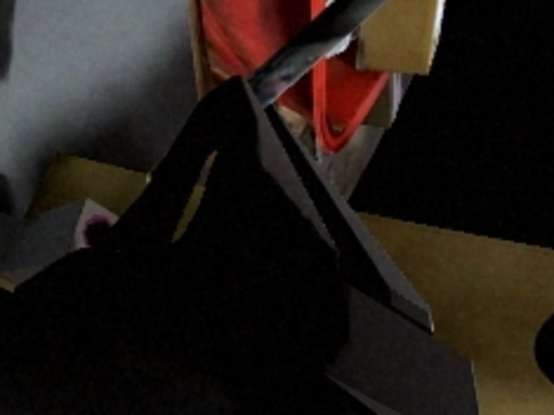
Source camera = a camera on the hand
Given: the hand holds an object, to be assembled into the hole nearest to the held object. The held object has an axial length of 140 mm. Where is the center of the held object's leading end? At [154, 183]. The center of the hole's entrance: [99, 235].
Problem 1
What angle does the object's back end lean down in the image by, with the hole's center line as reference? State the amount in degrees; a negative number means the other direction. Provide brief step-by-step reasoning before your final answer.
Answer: Leading end at [154, 183]
50 mm back along its center line: [282, 70]
If it were straight, that would be at [286, 138]
The difference has a component of 71.8 px up in the image
At about 4.04 px/mm, that's 71.8 / 4.04 = 17.8 mm
Its back end leans asin(17.8 / 50) = 21° that way, so its leading end points down in the image
So: -21

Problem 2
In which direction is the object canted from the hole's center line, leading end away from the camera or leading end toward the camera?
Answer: toward

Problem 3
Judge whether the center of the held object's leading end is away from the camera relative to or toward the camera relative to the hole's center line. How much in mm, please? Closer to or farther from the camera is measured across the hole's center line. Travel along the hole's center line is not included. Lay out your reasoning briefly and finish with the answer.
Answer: Leading end at [154, 183], hole at [99, 235]
Gap along the axis ≈ 25.5 mm
Pushed straight in, it lands at [105, 199]
Its miss has a component of 15.8 px away from the camera
Scale that way ≈ 2.59 px/mm
Offset = 15.8 / 2.59 = 6.1 mm
So: 6.1 mm away

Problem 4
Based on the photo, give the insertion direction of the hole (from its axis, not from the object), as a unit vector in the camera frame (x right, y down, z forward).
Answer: [-0.71, 0.28, 0.65]

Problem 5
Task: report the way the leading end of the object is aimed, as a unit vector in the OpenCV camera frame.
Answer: [-0.71, 0.62, 0.32]

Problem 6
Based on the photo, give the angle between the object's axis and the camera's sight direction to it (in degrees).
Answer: 61

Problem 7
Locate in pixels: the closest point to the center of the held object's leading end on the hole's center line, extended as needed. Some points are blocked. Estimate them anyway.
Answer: [149, 222]
